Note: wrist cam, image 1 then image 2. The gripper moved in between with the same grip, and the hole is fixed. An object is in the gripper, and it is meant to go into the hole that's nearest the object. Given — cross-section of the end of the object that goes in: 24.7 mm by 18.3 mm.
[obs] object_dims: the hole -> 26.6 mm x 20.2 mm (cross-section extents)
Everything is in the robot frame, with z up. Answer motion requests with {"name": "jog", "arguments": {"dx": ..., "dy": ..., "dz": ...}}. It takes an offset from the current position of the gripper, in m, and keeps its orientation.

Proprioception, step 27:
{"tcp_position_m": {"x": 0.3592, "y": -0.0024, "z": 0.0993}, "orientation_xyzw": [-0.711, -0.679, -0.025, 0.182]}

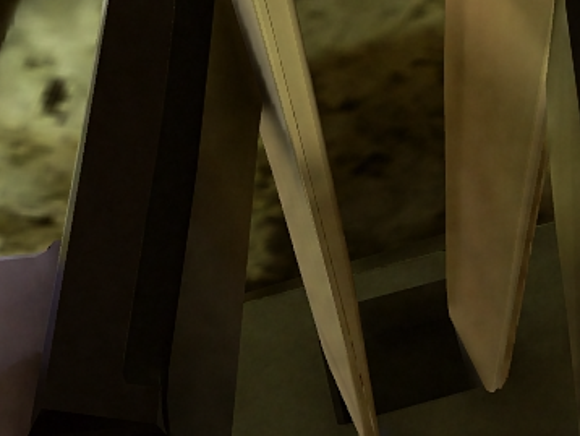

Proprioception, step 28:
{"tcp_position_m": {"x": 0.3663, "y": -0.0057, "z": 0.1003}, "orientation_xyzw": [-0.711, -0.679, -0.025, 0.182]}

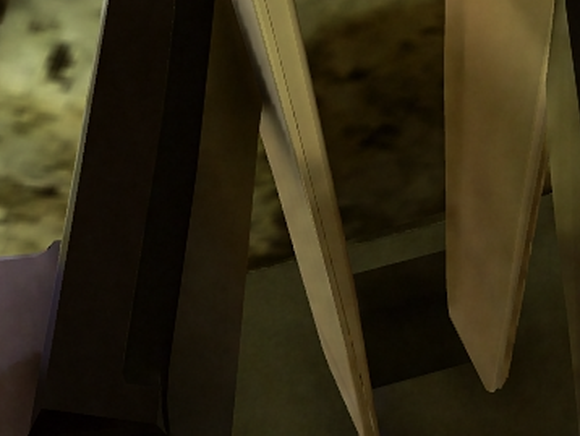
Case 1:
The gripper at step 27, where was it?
{"x": 0.3592, "y": -0.0024, "z": 0.0993}
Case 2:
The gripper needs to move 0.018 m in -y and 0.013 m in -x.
{"name": "jog", "arguments": {"dx": -0.0130, "dy": -0.0180, "dz": 0.0000}}
